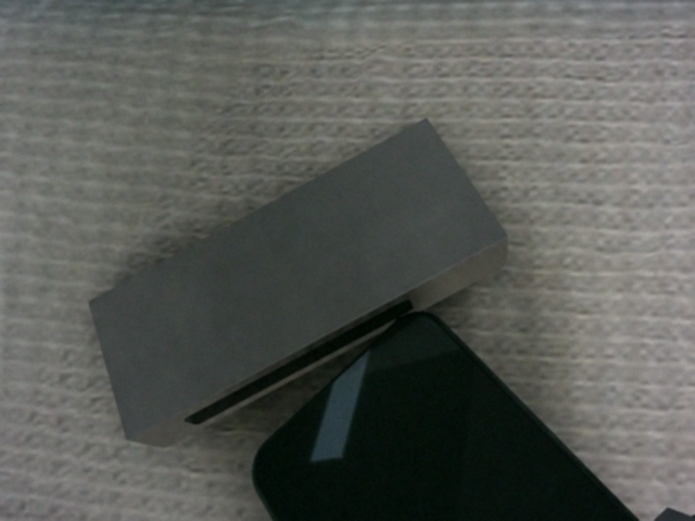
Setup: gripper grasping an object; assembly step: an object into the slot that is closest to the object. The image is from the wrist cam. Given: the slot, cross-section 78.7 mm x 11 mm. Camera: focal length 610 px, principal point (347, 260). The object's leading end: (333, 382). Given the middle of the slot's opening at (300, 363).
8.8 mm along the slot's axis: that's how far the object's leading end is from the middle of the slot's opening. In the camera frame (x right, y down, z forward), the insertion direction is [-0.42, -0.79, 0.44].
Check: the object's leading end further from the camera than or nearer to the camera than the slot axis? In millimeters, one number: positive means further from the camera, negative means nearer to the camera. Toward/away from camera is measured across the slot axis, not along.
4

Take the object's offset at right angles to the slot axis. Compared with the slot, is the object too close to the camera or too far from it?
Too far
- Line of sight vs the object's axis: 63°

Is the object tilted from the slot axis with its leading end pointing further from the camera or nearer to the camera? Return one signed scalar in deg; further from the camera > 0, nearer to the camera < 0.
11

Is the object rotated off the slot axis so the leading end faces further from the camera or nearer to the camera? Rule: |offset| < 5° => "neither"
Further
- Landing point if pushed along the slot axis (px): (321, 358)
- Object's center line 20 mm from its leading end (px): (370, 431)
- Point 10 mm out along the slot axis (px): (312, 392)

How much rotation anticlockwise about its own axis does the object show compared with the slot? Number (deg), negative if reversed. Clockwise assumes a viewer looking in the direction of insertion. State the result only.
6

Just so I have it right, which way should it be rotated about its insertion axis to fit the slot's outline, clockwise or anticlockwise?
Clockwise
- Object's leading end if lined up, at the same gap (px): (311, 388)
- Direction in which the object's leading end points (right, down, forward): [-0.56, -0.60, 0.57]
